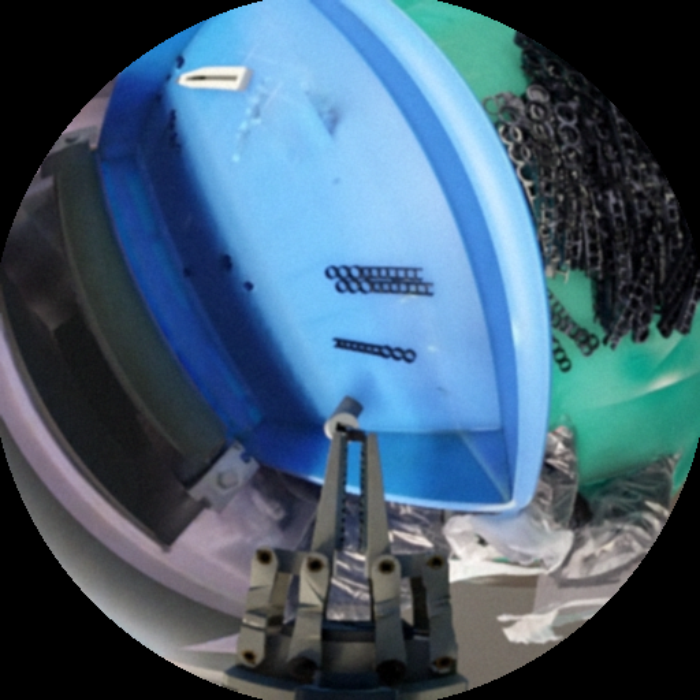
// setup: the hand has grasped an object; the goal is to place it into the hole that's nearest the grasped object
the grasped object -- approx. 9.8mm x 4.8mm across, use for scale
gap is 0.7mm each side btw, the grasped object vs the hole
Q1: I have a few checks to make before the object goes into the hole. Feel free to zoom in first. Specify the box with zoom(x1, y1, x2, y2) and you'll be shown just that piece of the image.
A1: zoom(270, 360, 410, 500)
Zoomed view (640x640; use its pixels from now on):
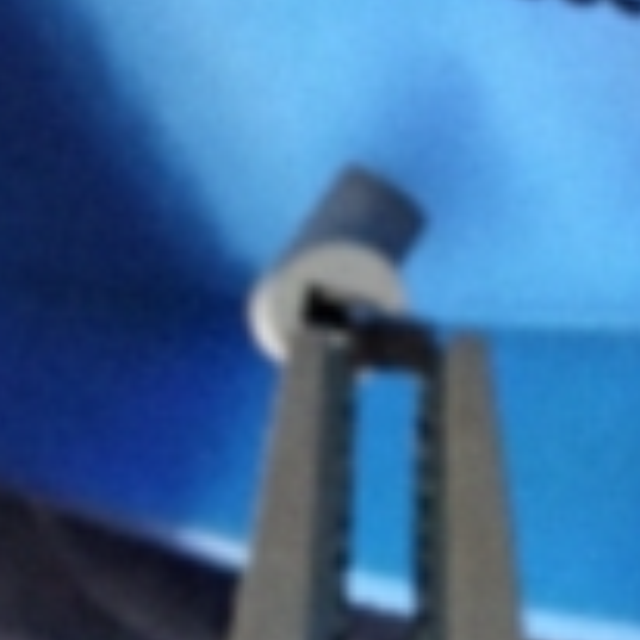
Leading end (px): (387, 327)
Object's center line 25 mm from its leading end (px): (388, 332)
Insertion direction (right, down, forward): [-0.16, 0.30, 0.94]
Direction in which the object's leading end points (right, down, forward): [0.02, 0.30, 0.95]
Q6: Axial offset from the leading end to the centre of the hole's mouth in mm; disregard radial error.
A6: Can't tell exactly when looking along the axis: probably 4 to 23 mm. A side view would settle it.
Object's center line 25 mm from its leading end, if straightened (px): (424, 331)
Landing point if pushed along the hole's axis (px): (365, 324)
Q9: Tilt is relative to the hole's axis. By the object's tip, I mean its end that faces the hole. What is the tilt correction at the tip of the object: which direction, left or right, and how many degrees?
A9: Left, 10°
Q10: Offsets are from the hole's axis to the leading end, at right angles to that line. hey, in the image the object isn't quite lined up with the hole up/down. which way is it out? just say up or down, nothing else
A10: down
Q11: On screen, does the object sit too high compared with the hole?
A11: No
